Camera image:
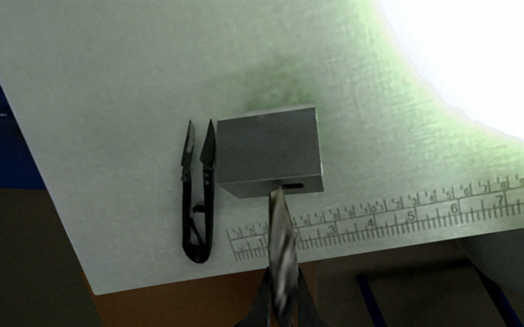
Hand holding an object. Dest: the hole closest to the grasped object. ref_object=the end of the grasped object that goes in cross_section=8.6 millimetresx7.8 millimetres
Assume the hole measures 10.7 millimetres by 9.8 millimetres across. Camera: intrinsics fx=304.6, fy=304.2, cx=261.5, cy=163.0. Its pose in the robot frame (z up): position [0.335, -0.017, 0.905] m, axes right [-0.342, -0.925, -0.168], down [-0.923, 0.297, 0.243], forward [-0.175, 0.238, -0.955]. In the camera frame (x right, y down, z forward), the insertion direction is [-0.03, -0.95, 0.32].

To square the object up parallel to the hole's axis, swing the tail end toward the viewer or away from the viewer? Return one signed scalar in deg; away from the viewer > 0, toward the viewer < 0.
-14
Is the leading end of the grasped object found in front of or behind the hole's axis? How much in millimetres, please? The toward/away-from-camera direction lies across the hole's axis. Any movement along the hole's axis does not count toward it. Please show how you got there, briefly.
Leading end at (277, 185), hole at (291, 186)
Gap along the axis ≈ 1.1 mm
Pushed straight in, it lands at (277, 182)
Its miss has a component of 4.2 px toward the viewer
Scale that way ≈ 0.56 px/mm
Offset = 4.2 / 0.56 = 7.5 mm
Answer: In front, 7.5 mm
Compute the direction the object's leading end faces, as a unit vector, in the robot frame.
[0.92, -0.24, -0.31]
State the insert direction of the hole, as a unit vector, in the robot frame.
[0.83, -0.17, -0.53]
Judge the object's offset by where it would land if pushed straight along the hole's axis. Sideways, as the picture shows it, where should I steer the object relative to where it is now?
Further right
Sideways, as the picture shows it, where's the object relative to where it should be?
Too far left
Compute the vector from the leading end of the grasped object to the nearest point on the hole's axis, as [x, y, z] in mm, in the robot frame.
[-5.3, -4.0, -7.0]
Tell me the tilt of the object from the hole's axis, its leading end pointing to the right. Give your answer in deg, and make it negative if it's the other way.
1
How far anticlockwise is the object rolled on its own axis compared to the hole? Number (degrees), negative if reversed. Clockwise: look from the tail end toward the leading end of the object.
-17
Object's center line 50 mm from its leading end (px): (283, 304)
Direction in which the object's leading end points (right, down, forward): [-0.04, -1.00, 0.08]
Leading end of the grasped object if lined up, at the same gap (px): (291, 188)
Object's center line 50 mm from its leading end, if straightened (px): (284, 312)
